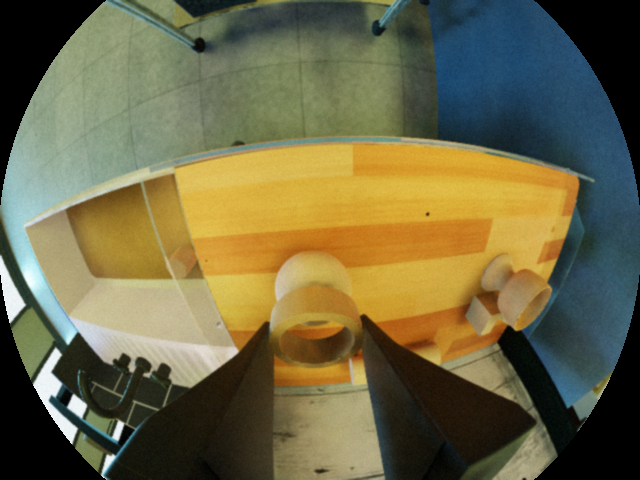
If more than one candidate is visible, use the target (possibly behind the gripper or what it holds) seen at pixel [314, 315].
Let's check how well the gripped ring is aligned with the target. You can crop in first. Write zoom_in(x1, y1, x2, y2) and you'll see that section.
zoom_in(250, 230, 380, 360)
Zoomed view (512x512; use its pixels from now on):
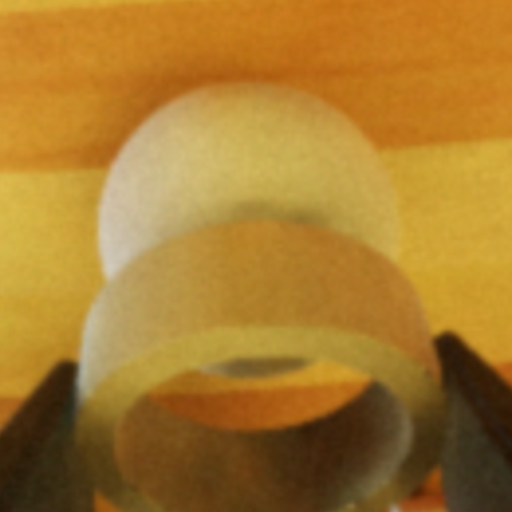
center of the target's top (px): (254, 337)
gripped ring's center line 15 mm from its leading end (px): (263, 450)
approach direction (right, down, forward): [-0.05, -0.45, 0.89]
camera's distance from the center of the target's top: 10.5 cm
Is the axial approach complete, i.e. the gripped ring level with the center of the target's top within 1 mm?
yes
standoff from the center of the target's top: 0 mm
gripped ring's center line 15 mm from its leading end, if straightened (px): (262, 450)
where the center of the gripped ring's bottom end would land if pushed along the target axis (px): (256, 348)
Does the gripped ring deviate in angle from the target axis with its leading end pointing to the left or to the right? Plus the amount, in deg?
left, 1°
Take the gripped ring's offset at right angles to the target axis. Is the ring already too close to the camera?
No
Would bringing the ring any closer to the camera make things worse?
No
